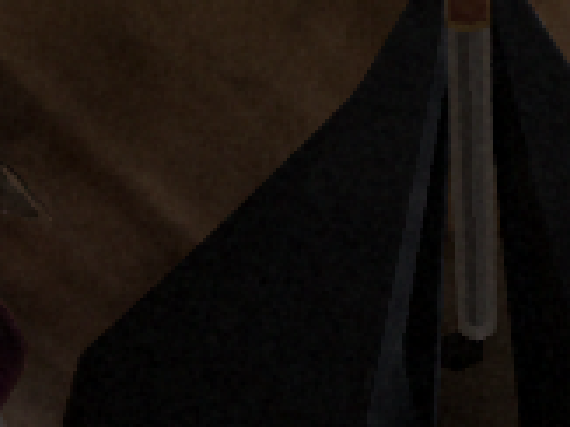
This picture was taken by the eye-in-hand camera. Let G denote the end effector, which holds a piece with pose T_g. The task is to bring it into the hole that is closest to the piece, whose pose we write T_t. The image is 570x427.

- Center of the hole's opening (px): (457,350)
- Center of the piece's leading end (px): (477,328)
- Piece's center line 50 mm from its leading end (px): (471,124)
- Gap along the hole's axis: 1.2 mm
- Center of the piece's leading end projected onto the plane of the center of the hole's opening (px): (477,332)
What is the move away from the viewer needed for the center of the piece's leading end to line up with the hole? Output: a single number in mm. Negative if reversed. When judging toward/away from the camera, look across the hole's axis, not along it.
-4.5
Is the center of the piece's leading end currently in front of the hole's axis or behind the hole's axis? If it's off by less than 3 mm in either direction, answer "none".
Behind
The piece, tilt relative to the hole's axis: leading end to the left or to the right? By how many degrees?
Left, 1°
